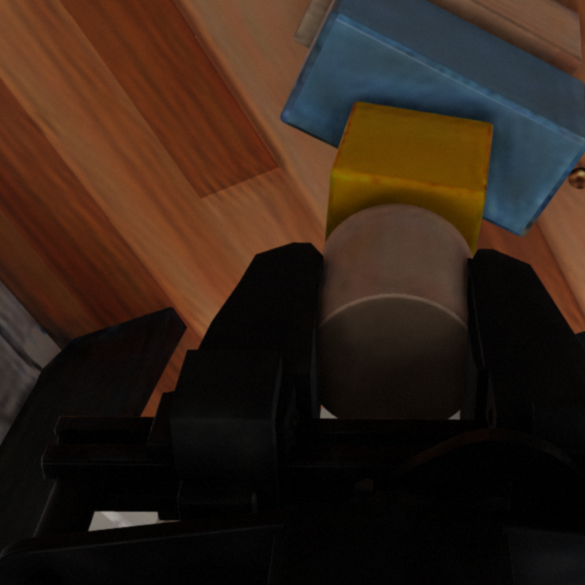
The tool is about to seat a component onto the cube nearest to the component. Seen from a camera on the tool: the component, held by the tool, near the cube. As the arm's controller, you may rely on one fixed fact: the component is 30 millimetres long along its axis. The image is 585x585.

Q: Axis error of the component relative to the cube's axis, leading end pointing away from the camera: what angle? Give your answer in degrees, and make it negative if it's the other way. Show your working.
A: If it were straight, the component would be seen about 37° from end-on
It's seen about 33° from end-on
Its tail end leans 37 - 33 = 4° toward the camera, so its leading end points away from the camera
Final answer: +4

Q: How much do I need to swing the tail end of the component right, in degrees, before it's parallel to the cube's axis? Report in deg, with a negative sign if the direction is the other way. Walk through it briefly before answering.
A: Leading end at (396, 269)
30 mm back along its center line: (395, 369)
If it were straight, that would be at (374, 377)
The difference has a component of 18.8 px right
At about 6.1 px/mm, that's 18.8 / 6.1 = 3.1 mm
Its tail end leans asin(3.1 / 30) = 6° that way, so its leading end points left
Final answer: -6

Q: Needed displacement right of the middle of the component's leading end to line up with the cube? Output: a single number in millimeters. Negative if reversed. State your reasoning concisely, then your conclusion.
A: Leading end at (396, 269), cube at (399, 244)
Gap along the axis ≈ 8.1 mm
Pushed straight on, it lands at (401, 244)
Its miss has a component of 1.7 px right
Scale that way ≈ 5.15 px/mm
Offset = 1.7 / 5.15 = 0.3 mm
Final answer: -0.3

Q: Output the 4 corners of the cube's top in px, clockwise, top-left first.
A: (329, 170), (487, 195), (464, 312), (319, 289)

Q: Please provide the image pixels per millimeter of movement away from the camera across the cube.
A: 4.2

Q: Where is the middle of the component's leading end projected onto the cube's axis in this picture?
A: (394, 269)
